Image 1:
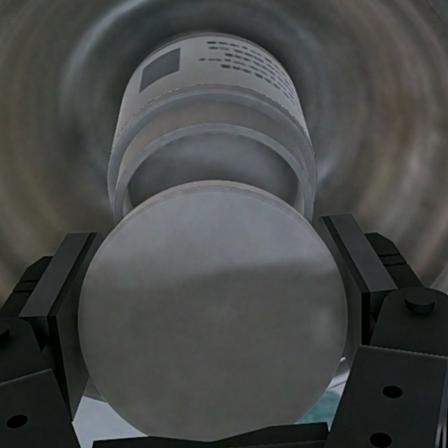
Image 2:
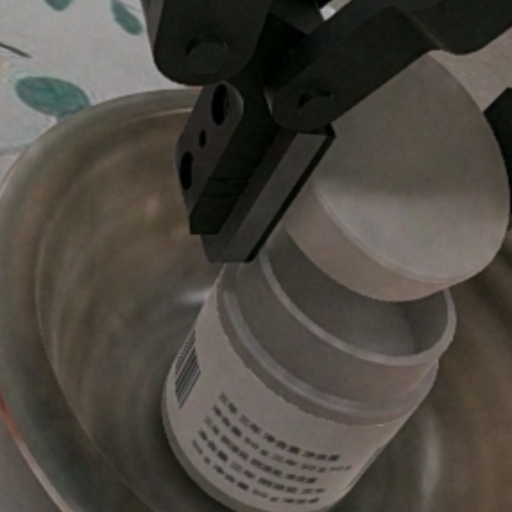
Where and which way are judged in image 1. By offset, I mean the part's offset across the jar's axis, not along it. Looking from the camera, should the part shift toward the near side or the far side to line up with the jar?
Near side
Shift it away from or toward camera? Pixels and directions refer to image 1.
Toward
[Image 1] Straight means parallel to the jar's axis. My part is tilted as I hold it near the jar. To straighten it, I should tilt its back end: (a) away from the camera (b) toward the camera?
a
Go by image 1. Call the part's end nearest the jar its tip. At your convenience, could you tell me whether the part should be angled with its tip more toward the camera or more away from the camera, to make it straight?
Toward
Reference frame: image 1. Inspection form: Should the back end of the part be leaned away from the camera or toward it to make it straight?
The back end should be leaned 25° away from the camera.
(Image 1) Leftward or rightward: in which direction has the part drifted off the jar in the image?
Leftward
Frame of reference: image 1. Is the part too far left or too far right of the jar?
left
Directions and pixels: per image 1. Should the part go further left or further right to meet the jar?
right
